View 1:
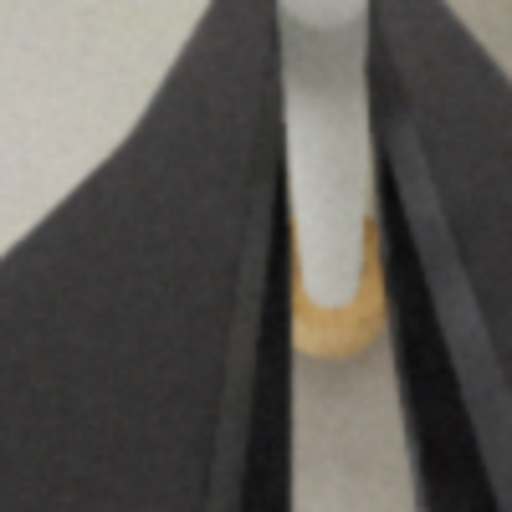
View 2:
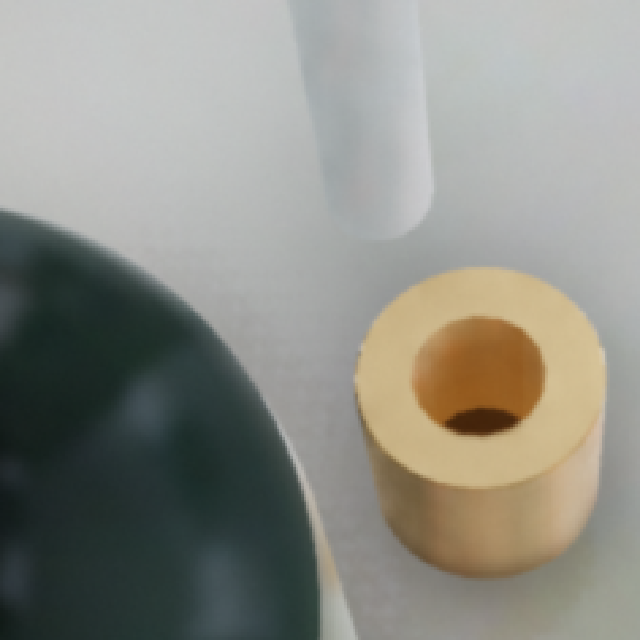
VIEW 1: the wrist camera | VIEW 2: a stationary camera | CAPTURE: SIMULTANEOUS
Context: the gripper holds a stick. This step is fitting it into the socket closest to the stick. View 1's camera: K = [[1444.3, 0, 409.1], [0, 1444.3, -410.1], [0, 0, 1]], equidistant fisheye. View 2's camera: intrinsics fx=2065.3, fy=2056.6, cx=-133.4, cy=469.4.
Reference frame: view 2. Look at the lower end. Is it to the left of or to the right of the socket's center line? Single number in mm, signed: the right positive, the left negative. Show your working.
Lower end at [379, 198], socket at [478, 375]
Gap along the axis ≈ 24.7 mm
Pushed straight in, it lands at [399, 324]
Its miss has a component of 72.6 px to the left
Scale that way ≈ 11.99 px/mm
Offset = 72.6 / 11.99 = 6.1 mm
=> -6.1
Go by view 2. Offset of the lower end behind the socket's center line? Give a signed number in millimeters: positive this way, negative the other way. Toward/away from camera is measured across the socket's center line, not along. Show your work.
View 2: lower end at [379, 198], socket at [478, 375]
View 1: lower end at [331, 282], socket at [330, 266]
Let g be the gap along the axis, d the offset away from view 2's camera, and s the offset to the right in view 2
s ≈ -6.1 mm
In view 2 it looks 14.2 mm out along the axis: 0.37 g + 0.93 d + 0.04 s = 14.2
In view 1 it looks -2.3 mm out along the axis: 0.23 g - 0.68 d + 0.7 s = -2.3
Solving: g = 25.0 mm, d = 5.6 mm
=> 5.6
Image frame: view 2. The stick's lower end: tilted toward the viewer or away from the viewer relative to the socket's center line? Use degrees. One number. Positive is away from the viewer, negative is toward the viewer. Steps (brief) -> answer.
If it were straight, the stick would be seen about 27° from end-on
It's seen about 27° from end-on
Its back end leans 27 - 27 = 0°
=> 0
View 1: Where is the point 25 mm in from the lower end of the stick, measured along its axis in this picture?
[330, 239]
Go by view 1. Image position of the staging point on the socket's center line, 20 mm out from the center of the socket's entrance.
[331, 235]
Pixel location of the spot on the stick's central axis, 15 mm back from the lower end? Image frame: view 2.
[366, 101]
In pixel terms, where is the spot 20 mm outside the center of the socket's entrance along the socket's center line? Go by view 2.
[471, 280]
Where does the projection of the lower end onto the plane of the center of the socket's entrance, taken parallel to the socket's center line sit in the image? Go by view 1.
[330, 316]
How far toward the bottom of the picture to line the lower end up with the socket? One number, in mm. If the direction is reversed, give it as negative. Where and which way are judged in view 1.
-8.3
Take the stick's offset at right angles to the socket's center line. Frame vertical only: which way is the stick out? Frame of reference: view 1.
Toward the bottom
